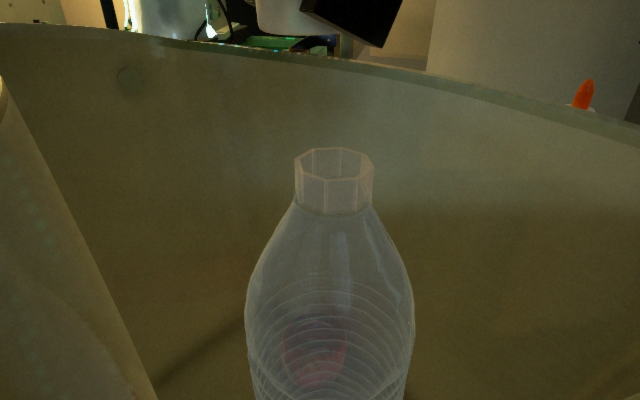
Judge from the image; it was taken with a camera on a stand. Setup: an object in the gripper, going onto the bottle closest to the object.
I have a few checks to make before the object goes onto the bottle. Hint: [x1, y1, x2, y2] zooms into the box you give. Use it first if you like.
[230, 0, 480, 250]
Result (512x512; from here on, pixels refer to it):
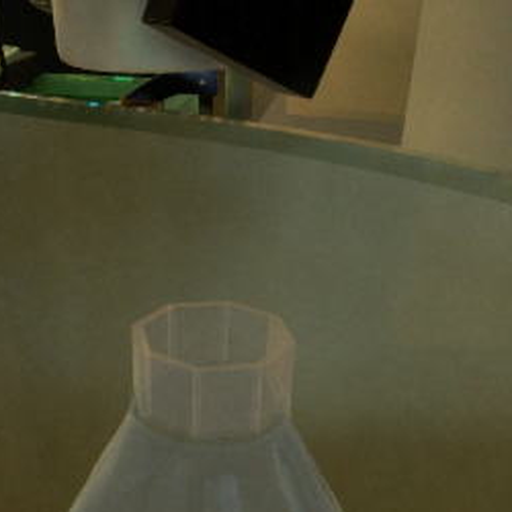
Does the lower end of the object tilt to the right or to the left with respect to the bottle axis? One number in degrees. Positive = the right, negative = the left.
2
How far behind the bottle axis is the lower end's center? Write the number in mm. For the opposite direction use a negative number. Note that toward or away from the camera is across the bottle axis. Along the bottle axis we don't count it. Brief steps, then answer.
Lower end at (168, 57), bottle at (212, 333)
Gap along the axis ≈ 34.0 mm
Pushed straight on, it lands at (168, 302)
Its miss has a component of 29.6 px away from the viewer
Scale that way ≈ 2.92 px/mm
Offset = 29.6 / 2.92 = 10.1 mm
Answer: 10.1
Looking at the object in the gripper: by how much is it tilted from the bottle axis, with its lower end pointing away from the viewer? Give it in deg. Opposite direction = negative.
-1
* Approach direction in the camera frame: [-0.01, 0.85, 0.52]
